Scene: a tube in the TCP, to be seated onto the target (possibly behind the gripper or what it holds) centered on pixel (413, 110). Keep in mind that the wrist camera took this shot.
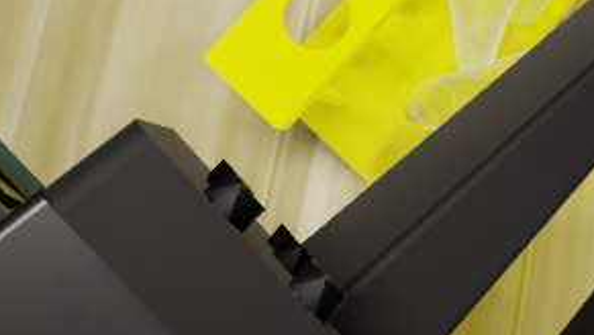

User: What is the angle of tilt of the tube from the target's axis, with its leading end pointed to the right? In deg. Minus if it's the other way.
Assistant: -23

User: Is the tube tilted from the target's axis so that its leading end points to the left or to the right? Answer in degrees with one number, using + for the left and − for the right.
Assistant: 23

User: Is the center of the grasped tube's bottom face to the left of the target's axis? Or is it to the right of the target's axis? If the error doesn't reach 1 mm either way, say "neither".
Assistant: Right

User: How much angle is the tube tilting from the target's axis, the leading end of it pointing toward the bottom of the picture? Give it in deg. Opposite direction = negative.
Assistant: 0

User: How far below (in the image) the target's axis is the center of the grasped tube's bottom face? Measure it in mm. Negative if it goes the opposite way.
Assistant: -1.7
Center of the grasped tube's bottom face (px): (434, 104)
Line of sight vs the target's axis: 6 degrees
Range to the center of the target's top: 19.1 cm

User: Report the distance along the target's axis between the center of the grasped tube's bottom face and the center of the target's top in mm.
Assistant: Hard to tell when looking along the axis: roughly 1 to 21 mm. A side view would settle it.
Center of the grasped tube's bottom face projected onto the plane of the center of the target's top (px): (434, 105)
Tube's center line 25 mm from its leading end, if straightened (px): (429, 97)
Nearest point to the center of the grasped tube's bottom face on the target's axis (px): (411, 109)
